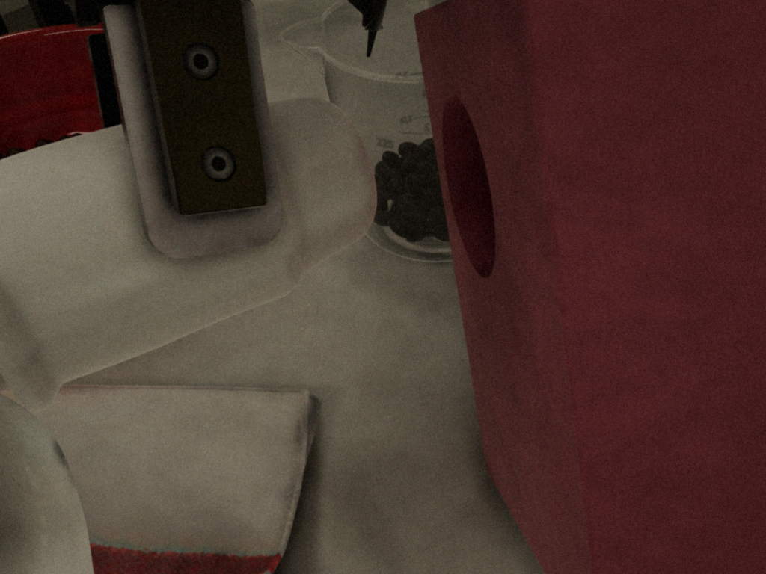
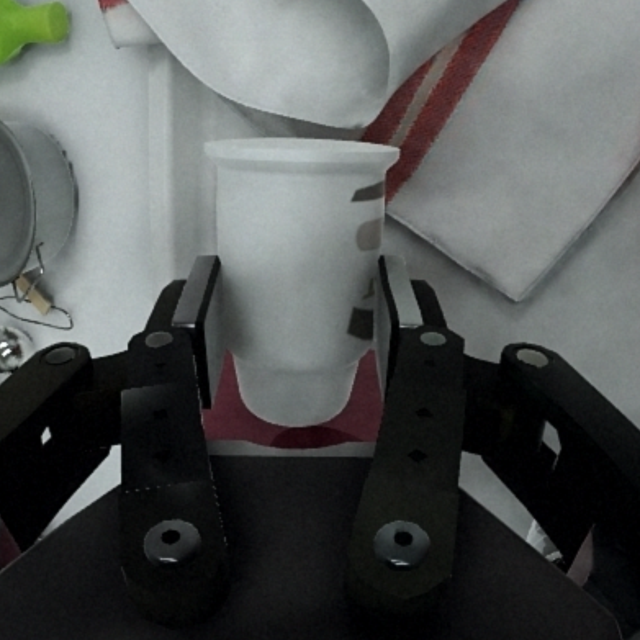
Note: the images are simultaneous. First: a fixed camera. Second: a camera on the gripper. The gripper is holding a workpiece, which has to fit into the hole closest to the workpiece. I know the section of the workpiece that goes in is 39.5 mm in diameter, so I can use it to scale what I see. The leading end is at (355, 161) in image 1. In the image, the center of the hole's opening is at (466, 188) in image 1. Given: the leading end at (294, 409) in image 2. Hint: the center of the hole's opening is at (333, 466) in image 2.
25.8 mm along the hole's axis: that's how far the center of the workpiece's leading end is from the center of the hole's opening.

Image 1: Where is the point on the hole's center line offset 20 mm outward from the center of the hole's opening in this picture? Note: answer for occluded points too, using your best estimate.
(381, 205)

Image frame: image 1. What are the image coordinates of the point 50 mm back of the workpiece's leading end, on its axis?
(105, 248)

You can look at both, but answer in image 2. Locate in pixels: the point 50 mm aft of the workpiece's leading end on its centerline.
(299, 227)

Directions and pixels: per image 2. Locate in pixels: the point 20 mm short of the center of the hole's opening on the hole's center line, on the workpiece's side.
(353, 415)

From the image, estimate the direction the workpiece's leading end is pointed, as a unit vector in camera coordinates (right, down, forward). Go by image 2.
[-0.01, 0.88, 0.48]

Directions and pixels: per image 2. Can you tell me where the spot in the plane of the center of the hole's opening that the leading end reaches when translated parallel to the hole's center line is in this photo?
(271, 480)

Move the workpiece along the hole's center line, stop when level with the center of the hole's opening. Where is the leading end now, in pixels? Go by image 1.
(481, 136)

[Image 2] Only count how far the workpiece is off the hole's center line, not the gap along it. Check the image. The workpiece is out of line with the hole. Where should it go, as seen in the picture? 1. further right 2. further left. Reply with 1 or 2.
1

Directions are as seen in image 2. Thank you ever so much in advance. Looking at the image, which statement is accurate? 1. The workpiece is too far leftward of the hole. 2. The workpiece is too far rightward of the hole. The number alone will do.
1

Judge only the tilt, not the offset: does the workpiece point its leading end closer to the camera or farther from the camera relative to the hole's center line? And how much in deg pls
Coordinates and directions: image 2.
Closer, 3°

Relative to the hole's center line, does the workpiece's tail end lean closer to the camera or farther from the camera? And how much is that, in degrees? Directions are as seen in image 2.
Farther, 3°

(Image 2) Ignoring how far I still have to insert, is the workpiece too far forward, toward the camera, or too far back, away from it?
It's too far forward.

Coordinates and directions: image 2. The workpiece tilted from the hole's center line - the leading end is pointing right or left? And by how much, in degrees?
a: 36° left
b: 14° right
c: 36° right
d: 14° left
b

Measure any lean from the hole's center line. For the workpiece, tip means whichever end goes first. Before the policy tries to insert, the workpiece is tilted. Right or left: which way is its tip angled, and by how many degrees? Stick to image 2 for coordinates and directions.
Right, 14 degrees
